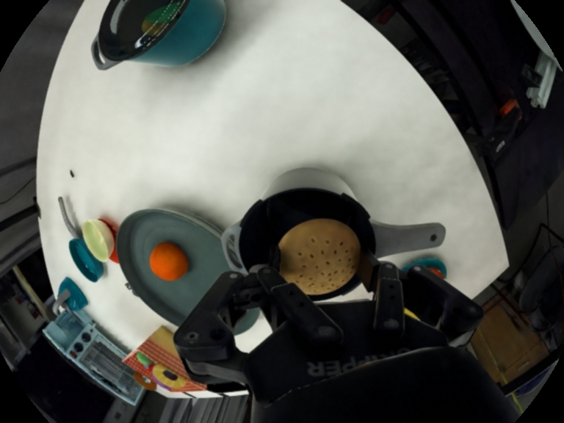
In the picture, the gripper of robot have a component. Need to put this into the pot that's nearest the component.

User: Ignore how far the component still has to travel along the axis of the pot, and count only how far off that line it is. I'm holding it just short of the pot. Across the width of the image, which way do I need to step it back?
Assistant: To the left.
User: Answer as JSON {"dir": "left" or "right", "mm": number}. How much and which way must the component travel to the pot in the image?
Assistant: {"dir": "left", "mm": 8.9}
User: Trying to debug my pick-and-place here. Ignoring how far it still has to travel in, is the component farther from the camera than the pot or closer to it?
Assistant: Closer
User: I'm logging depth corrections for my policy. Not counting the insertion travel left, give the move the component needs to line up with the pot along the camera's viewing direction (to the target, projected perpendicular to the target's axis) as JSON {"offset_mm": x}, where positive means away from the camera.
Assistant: {"offset_mm": 1.7}
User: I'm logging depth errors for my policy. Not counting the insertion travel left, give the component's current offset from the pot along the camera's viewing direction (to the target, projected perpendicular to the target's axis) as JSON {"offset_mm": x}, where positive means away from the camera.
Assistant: {"offset_mm": -1.7}
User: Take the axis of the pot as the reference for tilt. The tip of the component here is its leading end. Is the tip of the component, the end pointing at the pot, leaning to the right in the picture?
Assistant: No
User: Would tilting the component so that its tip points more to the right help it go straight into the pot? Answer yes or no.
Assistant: yes
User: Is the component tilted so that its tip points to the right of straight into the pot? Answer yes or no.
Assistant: no
